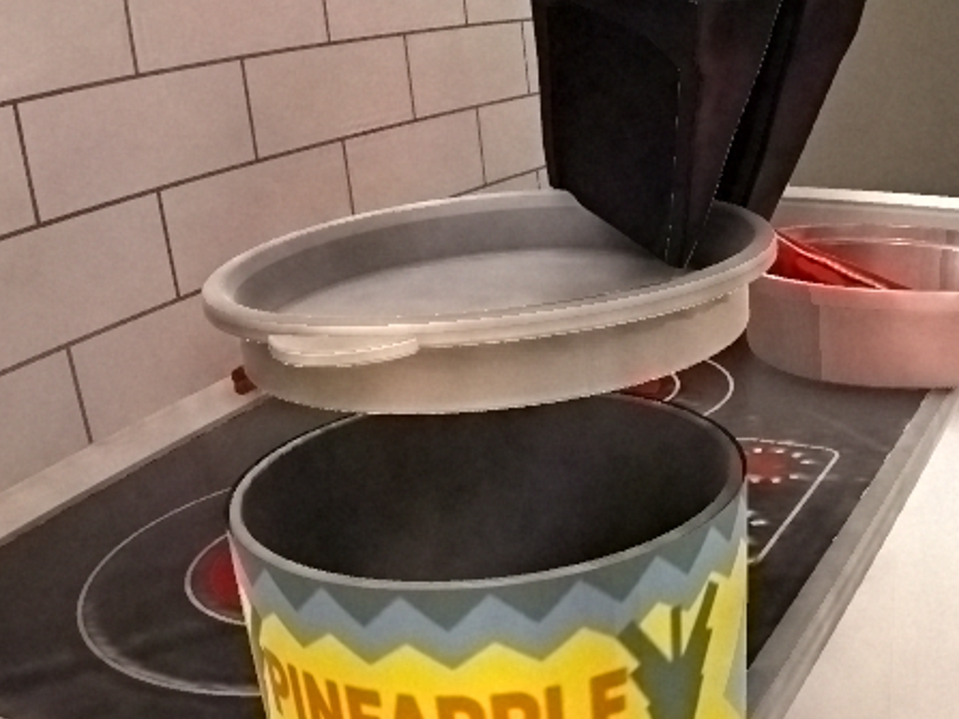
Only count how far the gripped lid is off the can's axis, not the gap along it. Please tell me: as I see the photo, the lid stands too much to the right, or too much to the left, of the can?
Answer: Too much to the right
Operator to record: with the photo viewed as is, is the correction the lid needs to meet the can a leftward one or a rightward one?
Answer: Leftward
